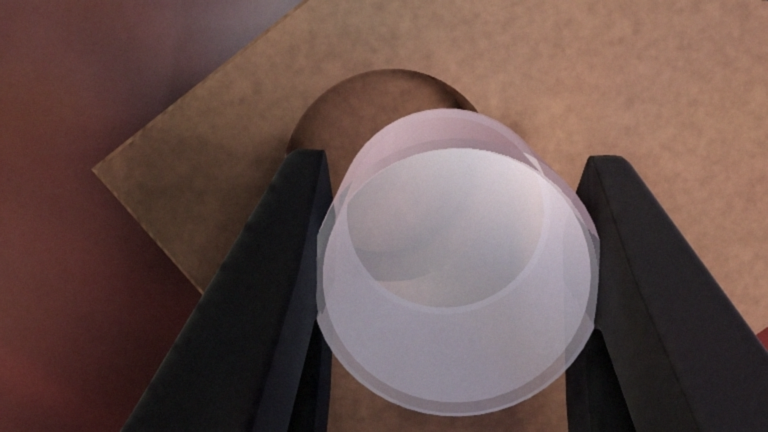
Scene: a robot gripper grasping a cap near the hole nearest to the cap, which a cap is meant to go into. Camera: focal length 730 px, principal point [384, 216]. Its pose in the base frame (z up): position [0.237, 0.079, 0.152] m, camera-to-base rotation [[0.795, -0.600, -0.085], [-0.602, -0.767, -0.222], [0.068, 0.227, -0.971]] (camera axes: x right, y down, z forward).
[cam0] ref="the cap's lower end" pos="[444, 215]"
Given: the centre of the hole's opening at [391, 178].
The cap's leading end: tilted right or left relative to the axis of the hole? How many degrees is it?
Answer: 6.2 deg right

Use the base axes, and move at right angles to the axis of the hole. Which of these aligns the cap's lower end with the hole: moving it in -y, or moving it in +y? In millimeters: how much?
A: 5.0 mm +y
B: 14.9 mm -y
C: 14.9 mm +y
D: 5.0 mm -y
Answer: A

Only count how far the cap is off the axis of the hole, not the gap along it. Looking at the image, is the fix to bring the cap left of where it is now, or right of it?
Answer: The fix is to bring it left.

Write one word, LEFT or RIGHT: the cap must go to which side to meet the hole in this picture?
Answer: LEFT

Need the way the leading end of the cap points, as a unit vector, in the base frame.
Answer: [0.10, -0.05, -0.99]

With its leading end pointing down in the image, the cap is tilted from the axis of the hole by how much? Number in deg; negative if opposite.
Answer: -1.0

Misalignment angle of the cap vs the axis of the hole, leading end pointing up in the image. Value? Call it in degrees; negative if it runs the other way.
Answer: 1.0

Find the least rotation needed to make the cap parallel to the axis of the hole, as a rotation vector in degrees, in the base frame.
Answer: [3, 6, 0]

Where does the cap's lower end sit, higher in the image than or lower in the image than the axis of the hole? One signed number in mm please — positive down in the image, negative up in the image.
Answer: 2.3

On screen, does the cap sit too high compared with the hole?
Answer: No

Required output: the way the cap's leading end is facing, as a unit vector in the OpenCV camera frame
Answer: [0.04, -0.24, 0.97]

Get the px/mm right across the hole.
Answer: 7.5

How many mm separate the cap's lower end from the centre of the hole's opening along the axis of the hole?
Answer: Can't tell exactly when looking along the axis: about 4 to 15 mm. A look from the side would help.

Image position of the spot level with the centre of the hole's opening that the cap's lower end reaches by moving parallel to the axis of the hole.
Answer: [431, 195]

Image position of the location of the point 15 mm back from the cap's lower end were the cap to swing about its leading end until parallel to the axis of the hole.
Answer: [467, 250]
